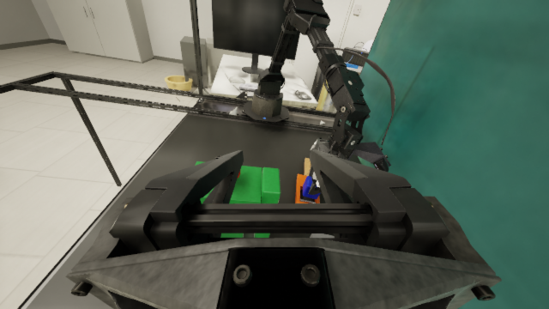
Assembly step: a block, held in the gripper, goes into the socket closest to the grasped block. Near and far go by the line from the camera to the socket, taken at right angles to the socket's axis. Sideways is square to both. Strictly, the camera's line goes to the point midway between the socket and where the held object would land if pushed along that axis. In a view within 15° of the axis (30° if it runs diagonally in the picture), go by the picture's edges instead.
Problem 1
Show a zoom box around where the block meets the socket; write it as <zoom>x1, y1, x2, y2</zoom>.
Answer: <zoom>250, 150, 350, 250</zoom>
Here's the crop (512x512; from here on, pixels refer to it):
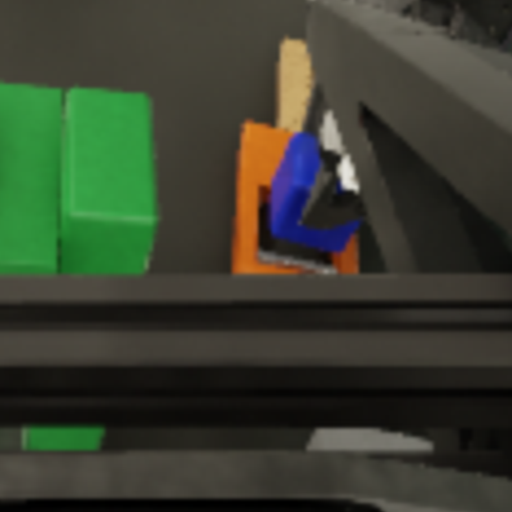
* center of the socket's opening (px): (298, 229)
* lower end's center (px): (304, 219)
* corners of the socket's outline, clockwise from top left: (259, 183), (337, 200), (341, 280), (255, 262)
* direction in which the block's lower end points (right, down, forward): [-0.23, 0.79, 0.58]
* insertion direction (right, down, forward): [-0.15, 0.78, 0.60]
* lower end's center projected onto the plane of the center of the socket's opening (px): (299, 233)
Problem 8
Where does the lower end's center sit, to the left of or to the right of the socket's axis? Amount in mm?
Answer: Unclear from this view: probably between 6 mm left and 4 mm right. I'd look again from closer, or from another side.
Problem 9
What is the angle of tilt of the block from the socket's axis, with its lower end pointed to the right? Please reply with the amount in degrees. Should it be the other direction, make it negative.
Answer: -3
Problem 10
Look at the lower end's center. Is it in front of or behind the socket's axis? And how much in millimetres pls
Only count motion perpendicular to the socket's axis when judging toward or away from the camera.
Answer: Can't tell exactly from this view: probably between 5 mm in front and 9 mm behind. I'd look again from closer, or from another side.
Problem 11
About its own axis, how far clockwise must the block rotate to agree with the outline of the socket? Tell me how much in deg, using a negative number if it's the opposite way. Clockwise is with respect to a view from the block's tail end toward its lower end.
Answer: 0
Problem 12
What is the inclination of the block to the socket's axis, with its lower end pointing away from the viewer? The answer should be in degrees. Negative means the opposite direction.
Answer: -3
